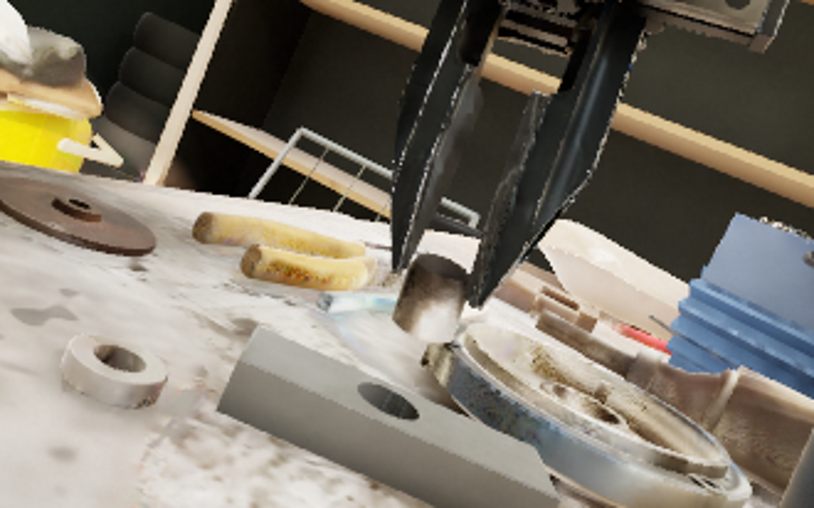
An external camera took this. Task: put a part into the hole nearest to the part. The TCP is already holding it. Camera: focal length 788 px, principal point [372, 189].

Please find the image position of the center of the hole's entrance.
[388, 400]
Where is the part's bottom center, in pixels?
[422, 325]
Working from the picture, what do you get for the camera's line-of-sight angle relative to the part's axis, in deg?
68°
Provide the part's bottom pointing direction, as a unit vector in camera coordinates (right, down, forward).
[-0.29, 0.93, 0.24]
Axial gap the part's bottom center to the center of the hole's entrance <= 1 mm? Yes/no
no
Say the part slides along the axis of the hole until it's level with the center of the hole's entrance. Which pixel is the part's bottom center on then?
[388, 399]
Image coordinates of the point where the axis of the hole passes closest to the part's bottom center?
[422, 326]
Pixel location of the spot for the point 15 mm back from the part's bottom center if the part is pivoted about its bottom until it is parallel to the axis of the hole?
[447, 272]
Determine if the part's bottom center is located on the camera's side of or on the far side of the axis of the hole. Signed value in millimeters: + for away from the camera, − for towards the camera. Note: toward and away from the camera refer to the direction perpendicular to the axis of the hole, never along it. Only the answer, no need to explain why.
0.8
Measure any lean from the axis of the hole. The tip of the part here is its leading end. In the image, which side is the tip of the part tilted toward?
Right
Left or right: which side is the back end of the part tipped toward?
Left
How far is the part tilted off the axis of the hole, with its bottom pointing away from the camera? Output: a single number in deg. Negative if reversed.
10
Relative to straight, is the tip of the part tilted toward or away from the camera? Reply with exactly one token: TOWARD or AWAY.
AWAY
